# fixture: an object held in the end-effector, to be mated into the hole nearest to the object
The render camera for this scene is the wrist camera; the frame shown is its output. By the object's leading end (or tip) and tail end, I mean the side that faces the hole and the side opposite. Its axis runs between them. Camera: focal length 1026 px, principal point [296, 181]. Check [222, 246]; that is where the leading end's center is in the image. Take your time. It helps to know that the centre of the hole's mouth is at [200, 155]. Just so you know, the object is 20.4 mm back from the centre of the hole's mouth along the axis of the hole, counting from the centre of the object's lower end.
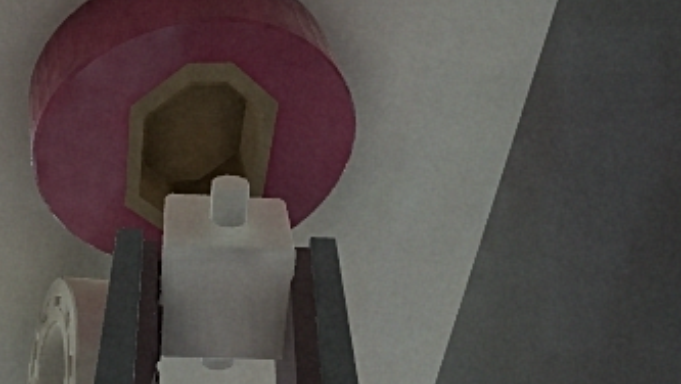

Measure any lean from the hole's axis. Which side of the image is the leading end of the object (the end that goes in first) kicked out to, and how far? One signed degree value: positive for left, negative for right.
-5°

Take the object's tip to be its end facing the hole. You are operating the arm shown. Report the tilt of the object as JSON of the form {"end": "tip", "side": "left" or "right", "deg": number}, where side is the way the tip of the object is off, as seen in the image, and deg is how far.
{"end": "tip", "side": "right", "deg": 5}

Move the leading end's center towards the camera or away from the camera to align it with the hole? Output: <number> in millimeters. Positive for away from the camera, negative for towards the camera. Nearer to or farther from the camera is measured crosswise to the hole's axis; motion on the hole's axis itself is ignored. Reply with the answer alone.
-0.1

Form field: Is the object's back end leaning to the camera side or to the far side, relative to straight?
The back end leans 21° to the camera side.

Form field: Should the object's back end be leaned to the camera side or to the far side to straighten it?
The back end should be leaned 21° to the far side.

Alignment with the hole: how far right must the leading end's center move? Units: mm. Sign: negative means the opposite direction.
0.1

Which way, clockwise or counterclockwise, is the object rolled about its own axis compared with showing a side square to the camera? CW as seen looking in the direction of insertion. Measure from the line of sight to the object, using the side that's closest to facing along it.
Clockwise

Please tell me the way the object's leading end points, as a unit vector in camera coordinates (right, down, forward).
[-0.10, -0.39, 0.91]

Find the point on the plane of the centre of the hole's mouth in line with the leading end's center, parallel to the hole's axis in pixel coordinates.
[199, 156]
